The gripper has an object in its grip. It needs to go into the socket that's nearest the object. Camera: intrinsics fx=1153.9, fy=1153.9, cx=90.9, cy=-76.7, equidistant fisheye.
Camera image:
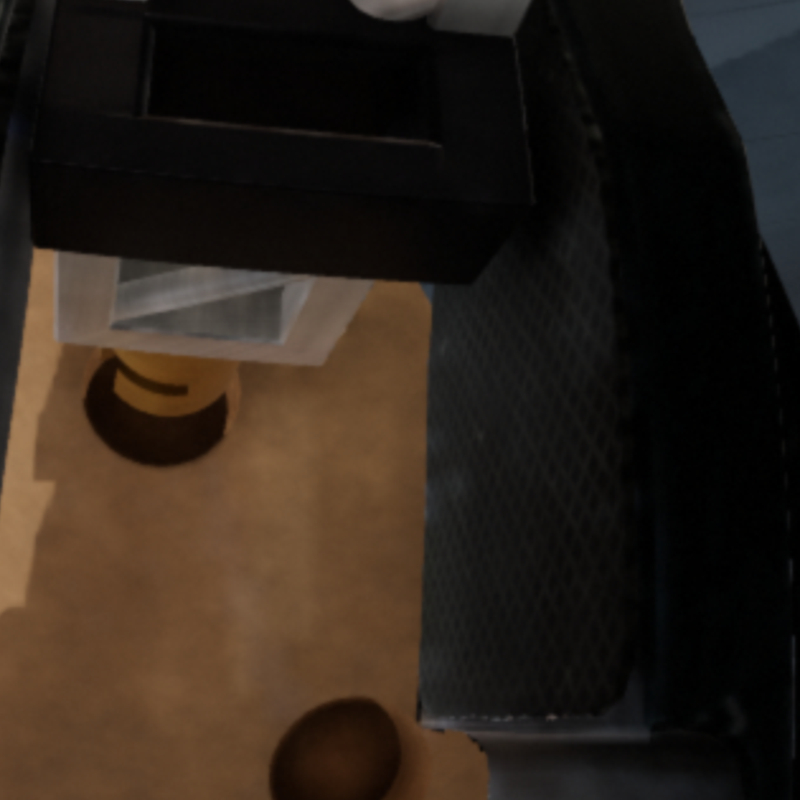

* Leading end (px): (168, 353)
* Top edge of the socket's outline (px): (160, 314)
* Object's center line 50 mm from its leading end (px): (229, 116)
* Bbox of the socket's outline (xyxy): [82, 315, 239, 466]
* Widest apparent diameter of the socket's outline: 158 px
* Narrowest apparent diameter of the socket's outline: 151 px
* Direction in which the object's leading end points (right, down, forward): [-0.03, 0.65, 0.76]
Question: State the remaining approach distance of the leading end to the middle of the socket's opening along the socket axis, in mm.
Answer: Hard to tell when looking along the axis: about 7 to 22 mm. A look from the side would help.
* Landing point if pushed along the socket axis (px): (162, 373)
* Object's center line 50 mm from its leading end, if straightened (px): (208, 200)
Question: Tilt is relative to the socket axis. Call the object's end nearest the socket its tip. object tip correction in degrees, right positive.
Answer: 2
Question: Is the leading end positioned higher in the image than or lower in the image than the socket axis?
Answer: Higher
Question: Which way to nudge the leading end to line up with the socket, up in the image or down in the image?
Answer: Down
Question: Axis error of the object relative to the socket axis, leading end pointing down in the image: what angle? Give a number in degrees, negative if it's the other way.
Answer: 7
